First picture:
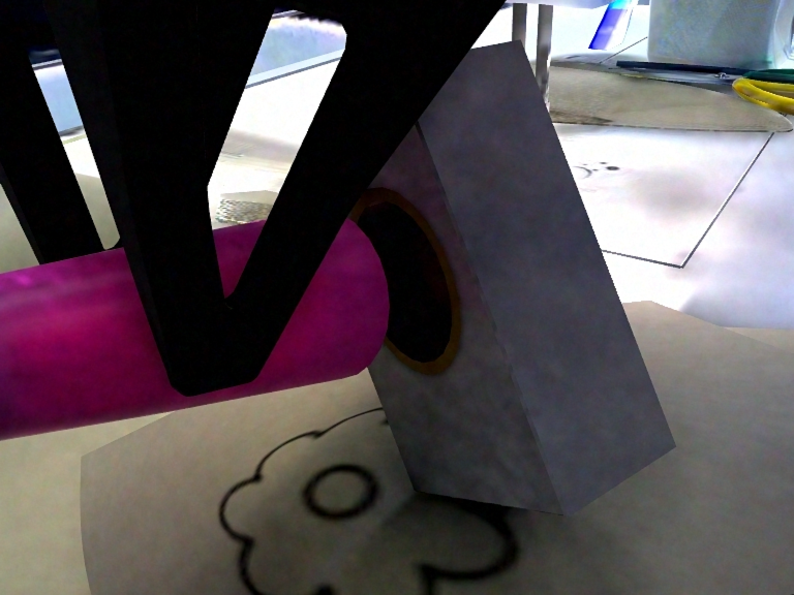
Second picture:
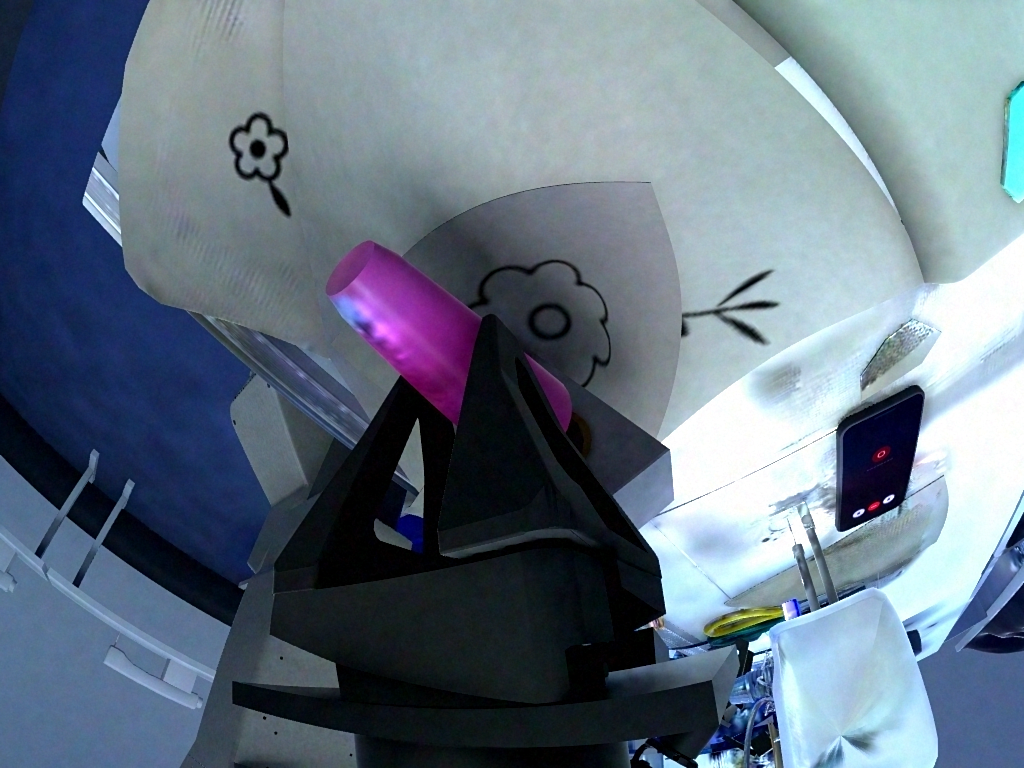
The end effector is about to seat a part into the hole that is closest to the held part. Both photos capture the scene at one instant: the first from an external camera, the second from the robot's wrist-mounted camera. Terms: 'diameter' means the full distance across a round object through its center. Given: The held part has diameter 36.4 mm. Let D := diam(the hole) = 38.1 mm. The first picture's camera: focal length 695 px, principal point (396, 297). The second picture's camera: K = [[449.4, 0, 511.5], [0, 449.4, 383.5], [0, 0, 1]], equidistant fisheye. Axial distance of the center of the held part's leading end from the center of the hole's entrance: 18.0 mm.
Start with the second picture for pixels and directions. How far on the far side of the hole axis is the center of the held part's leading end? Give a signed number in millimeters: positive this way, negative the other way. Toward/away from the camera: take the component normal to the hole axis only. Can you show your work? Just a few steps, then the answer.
The second picture: leading end at (525, 418), hole at (535, 446)
The first picture: leading end at (325, 295), hole at (399, 283)
Let g be the gap along the axis, d the offset away from the second picture's camera, and s the offset to the right in the second picture
s ≈ 0.6 mm
In the second picture it looks 10.6 mm out along the axis: 0.71 g + 0.7 d = 10.6
In the first picture it looks -3.1 mm across the axis (down is positive): 0.97 d - 0.26 s = -3.1
Solving: g = 17.9 mm, d = -3.0 mm
=> -3.0

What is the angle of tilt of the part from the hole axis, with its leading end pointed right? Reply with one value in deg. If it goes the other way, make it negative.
17

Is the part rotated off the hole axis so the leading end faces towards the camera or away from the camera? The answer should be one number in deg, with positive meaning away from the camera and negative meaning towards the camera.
11
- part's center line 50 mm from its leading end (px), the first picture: (97, 338)
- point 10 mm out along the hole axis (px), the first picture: (361, 297)
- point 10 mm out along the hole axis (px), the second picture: (528, 429)
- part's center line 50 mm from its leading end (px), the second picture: (436, 343)
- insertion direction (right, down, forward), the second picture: [0.31, 0.75, 0.59]
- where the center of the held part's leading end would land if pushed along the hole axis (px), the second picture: (539, 451)
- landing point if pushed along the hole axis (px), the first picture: (394, 270)

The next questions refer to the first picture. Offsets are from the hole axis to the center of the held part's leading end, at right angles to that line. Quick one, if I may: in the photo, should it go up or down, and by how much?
Down, 3.1 mm

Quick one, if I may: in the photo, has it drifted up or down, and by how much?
Up, 3.1 mm
